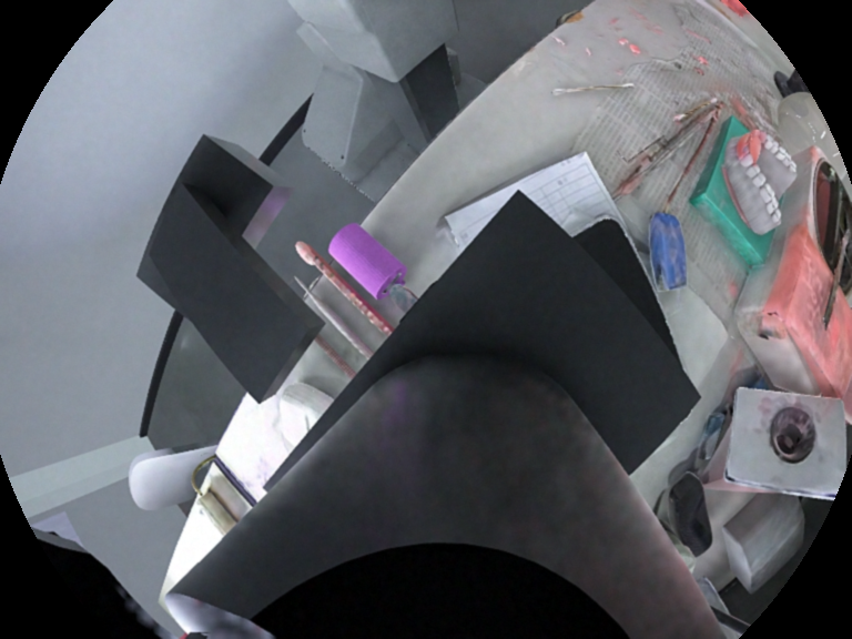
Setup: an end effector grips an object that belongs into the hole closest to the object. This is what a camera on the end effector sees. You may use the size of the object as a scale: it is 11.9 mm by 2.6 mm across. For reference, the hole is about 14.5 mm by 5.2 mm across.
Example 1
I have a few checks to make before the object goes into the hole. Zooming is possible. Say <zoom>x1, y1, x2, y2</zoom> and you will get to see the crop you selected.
<zoom>320, 220, 440, 340</zoom>
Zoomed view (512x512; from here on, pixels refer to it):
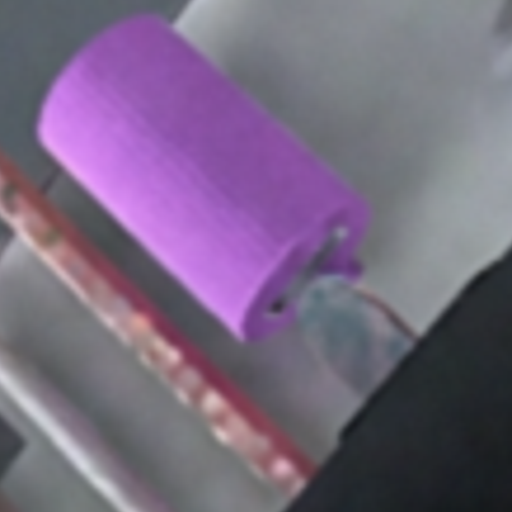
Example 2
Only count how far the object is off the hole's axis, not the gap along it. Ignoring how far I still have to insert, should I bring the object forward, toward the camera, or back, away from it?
I should bring it back.
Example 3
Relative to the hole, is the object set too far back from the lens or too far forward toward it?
Too far forward toward the lens, 5.1 mm.
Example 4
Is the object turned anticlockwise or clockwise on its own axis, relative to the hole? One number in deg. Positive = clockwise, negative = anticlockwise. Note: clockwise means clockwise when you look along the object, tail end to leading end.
-12.3
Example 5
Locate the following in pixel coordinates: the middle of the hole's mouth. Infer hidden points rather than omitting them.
[306, 273]
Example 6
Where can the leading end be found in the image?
[303, 286]
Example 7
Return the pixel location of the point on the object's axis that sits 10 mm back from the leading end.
[357, 338]
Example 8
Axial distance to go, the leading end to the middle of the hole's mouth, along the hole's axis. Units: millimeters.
2.5 mm
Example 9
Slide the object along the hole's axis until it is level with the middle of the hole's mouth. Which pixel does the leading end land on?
[290, 274]
